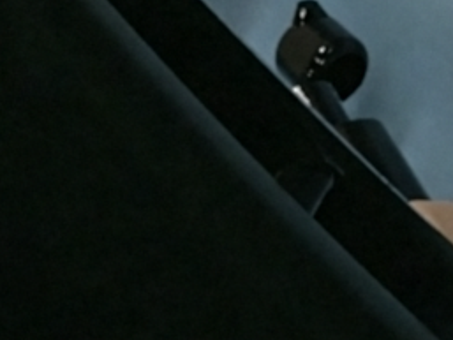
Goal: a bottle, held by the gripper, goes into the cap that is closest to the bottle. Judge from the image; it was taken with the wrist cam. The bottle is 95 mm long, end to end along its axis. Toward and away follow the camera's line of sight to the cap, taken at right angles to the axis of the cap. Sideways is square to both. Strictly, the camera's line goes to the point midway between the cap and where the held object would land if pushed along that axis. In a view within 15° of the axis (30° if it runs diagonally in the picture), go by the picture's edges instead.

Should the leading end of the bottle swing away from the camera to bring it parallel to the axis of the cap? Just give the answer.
yes
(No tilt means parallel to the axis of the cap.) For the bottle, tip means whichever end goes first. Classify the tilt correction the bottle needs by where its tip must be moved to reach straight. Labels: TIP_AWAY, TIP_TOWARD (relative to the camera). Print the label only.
TIP_AWAY
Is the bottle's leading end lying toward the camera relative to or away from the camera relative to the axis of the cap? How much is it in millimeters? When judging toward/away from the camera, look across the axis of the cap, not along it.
toward, 9 mm
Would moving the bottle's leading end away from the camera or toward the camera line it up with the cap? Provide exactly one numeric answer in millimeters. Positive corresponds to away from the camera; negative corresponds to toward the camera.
9
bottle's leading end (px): (301, 102)
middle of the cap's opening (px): (341, 79)
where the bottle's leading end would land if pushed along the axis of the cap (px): (287, 87)
